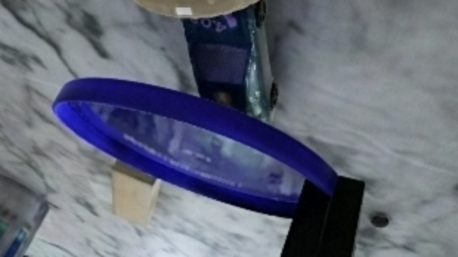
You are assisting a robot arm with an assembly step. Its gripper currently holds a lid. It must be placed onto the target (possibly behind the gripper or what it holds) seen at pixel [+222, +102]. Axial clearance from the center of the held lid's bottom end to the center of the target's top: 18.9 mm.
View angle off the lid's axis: 76°
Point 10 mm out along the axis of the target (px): [211, 126]
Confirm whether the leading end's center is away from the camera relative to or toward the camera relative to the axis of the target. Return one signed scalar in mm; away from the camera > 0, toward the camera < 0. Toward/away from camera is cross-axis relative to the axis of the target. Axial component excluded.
-1.6
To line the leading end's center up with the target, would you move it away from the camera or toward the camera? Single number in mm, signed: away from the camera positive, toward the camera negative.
+1.6
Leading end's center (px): [201, 146]
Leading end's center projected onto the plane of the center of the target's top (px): [222, 99]
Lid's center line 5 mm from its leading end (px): [195, 162]
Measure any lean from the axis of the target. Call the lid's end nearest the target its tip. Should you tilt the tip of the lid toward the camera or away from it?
away
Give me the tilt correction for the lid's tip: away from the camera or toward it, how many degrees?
Away from the camera, 14°
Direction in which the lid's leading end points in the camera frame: [0.30, -0.82, 0.49]
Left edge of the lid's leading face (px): [67, 95]
